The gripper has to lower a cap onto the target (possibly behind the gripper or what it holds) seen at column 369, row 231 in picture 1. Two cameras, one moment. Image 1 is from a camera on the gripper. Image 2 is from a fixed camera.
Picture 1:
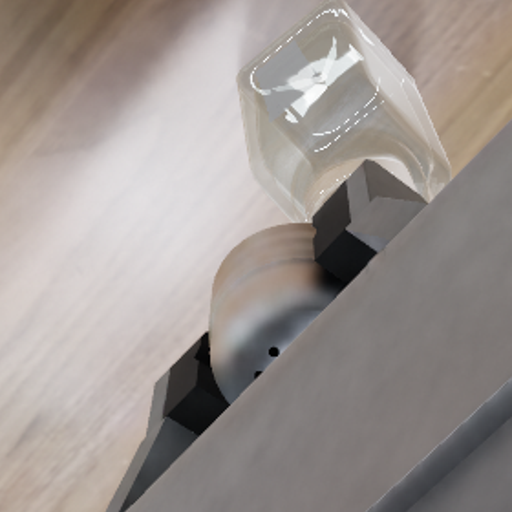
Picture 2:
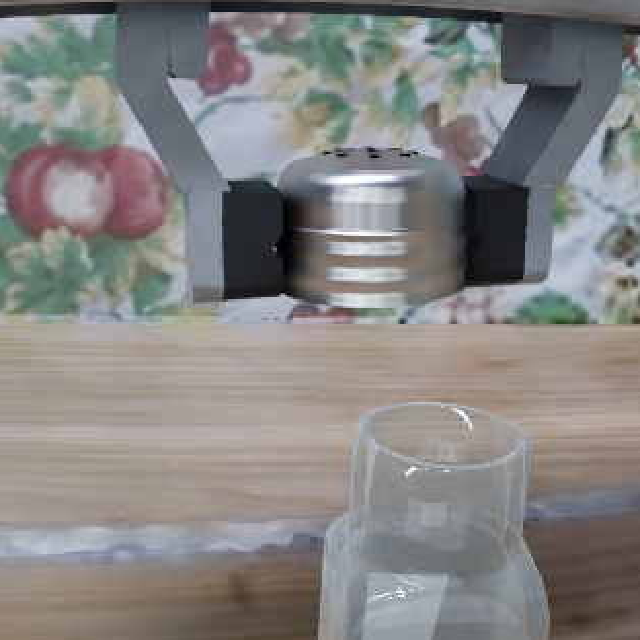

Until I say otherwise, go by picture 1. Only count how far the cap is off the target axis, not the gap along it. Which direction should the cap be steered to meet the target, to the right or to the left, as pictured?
It should be steered to the right.
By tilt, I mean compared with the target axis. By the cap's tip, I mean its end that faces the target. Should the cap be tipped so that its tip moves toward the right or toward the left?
Its tip should move toward the left.
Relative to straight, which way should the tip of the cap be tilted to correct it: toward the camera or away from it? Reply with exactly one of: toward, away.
away
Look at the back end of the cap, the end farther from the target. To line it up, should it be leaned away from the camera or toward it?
Toward it
